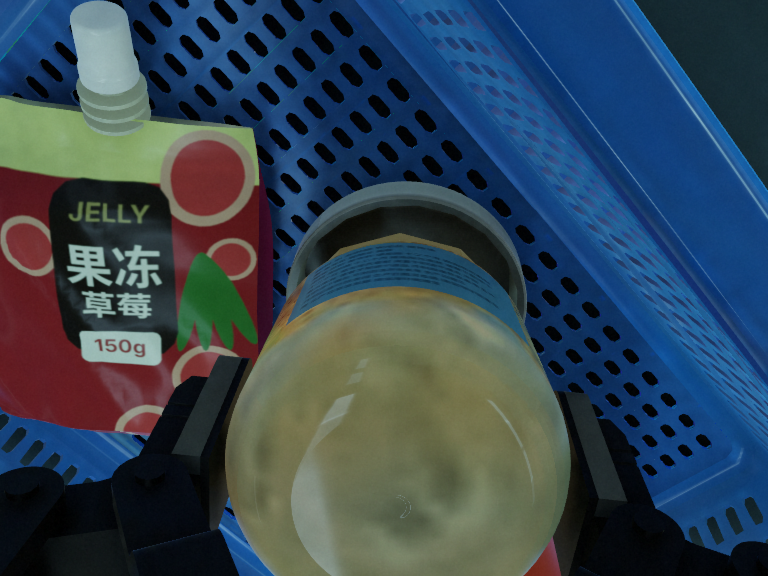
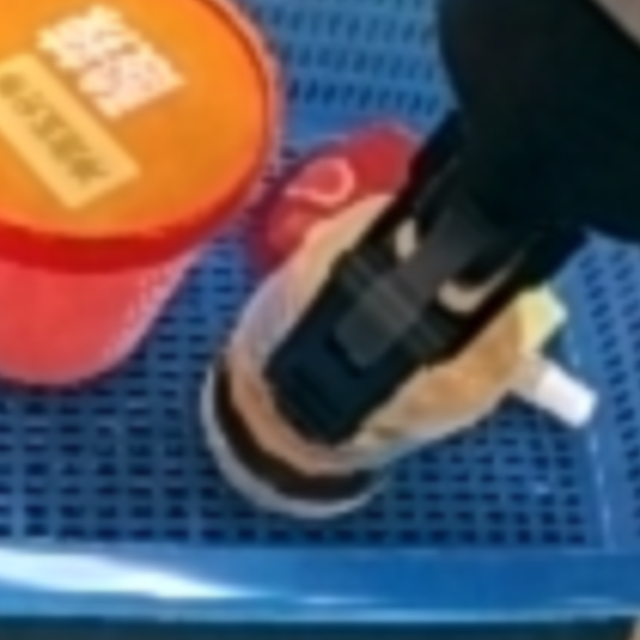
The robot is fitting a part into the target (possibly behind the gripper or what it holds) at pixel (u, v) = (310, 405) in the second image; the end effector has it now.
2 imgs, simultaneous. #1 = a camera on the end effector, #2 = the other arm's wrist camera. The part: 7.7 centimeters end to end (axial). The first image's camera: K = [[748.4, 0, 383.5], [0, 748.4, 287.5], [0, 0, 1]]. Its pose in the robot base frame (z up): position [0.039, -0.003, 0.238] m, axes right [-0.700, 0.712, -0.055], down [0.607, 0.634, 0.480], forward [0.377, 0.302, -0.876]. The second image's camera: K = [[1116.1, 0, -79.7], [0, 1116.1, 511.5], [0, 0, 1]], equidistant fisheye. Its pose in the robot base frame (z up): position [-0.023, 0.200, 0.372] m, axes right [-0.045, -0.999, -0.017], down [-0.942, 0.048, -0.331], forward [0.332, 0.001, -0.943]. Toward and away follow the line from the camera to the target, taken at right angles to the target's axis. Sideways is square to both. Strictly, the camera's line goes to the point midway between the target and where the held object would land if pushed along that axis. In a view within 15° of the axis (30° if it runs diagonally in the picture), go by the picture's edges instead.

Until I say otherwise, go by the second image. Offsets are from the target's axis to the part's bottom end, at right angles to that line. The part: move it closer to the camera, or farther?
Closer
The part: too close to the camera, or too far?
Too far
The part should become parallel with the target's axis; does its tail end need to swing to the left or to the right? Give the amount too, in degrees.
Left, 11°
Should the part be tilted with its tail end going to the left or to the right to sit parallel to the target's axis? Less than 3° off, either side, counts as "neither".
Left
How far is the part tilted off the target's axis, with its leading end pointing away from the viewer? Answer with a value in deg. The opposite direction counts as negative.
2
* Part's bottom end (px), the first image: (400, 345)
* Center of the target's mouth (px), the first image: (405, 309)
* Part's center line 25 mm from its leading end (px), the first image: (399, 383)
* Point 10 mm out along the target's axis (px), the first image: (404, 327)
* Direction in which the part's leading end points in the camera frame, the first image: [0.03, -0.30, 0.95]
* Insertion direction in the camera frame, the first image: [0.06, -0.48, 0.88]
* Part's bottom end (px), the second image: (317, 378)
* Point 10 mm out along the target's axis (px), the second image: (319, 392)
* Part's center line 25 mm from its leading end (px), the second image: (352, 354)
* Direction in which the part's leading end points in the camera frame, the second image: [-0.11, 0.18, 0.98]
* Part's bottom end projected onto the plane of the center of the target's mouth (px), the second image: (304, 397)
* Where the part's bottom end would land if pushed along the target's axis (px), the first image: (401, 318)
